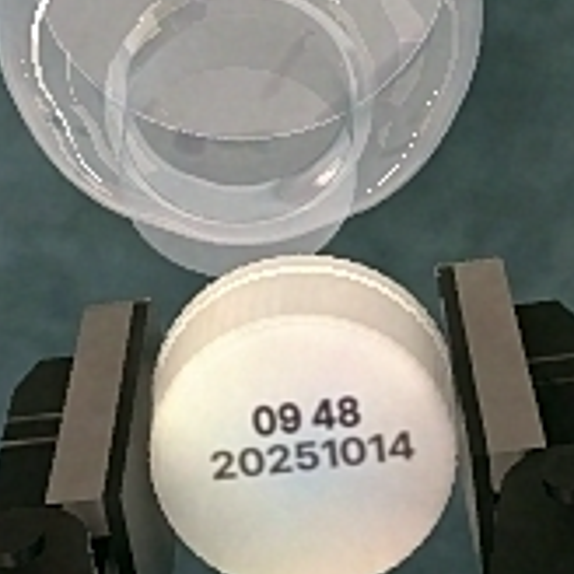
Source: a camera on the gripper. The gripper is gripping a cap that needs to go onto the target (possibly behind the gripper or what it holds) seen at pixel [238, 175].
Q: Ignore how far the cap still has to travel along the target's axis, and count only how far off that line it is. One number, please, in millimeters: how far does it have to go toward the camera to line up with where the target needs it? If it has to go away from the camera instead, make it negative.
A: +15.9 mm
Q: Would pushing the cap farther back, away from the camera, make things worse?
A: Yes
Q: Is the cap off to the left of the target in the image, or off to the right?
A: It's off to the right.
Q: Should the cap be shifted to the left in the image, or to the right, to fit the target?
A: It should be shifted to the left.
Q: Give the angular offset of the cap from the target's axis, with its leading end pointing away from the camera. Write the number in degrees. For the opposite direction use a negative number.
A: 10
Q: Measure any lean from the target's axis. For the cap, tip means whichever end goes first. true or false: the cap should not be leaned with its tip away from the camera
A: true
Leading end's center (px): [304, 396]
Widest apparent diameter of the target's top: 239 px
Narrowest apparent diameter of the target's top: 210 px
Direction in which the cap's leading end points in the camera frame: [-0.03, -0.31, 0.95]
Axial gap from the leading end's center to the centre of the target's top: 17.7 mm
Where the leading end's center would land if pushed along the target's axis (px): [300, 304]
